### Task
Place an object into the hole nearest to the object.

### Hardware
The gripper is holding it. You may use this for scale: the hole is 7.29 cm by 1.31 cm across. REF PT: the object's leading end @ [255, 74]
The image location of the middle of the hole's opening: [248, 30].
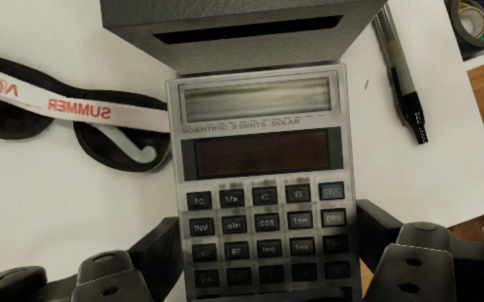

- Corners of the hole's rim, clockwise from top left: [151, 34], [344, 14], [336, 27], [165, 44]
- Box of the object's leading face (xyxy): [167, 62, 345, 83]
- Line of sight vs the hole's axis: 70°
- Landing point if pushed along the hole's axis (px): [251, 30]

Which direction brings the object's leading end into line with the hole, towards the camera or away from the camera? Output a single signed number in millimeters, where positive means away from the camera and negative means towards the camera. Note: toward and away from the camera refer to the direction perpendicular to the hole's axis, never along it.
-0.1

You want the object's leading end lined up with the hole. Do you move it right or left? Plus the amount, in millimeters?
Left, 1.3 mm
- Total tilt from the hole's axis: 0°
